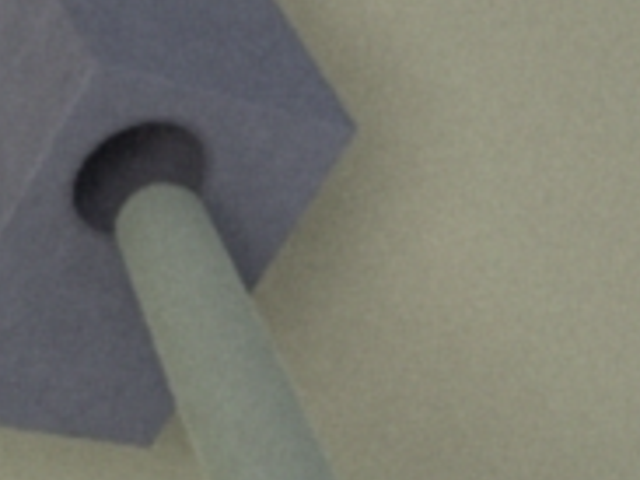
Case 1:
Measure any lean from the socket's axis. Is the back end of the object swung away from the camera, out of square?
No

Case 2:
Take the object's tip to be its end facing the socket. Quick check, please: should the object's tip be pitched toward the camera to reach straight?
Yes

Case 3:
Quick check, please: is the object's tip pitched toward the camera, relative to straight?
No

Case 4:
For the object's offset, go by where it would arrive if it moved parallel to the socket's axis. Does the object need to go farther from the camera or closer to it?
Closer to the camera, by 2.7 mm.

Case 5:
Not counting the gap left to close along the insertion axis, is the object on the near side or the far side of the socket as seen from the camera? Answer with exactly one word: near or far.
far

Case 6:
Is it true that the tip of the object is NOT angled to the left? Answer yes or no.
yes

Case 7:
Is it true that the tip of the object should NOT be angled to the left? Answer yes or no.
no

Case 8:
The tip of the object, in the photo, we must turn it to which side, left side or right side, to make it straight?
left
